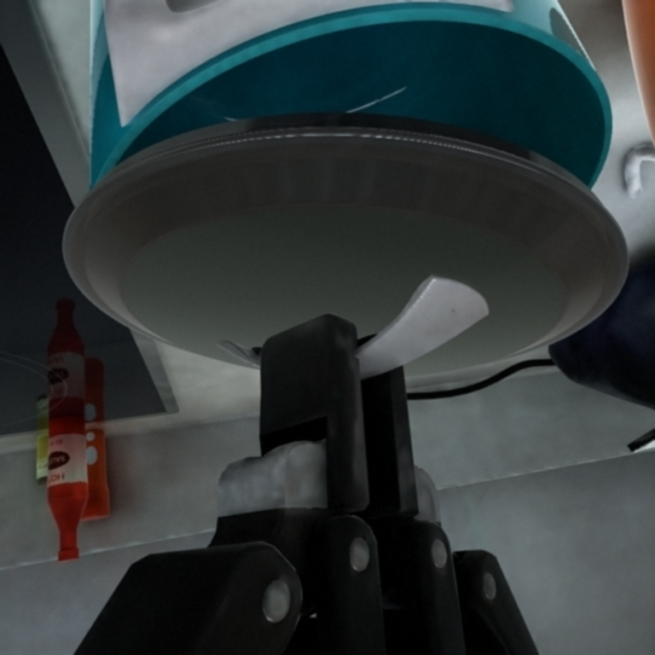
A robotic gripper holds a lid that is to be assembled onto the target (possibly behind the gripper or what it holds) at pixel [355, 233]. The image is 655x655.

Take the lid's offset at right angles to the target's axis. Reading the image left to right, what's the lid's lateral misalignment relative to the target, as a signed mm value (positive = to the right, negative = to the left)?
-5.6 mm
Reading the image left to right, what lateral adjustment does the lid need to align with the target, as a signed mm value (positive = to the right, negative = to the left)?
+5.6 mm
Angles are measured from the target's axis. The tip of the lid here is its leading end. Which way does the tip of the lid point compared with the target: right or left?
Right
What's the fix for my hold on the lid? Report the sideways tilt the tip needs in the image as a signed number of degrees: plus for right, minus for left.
-13°
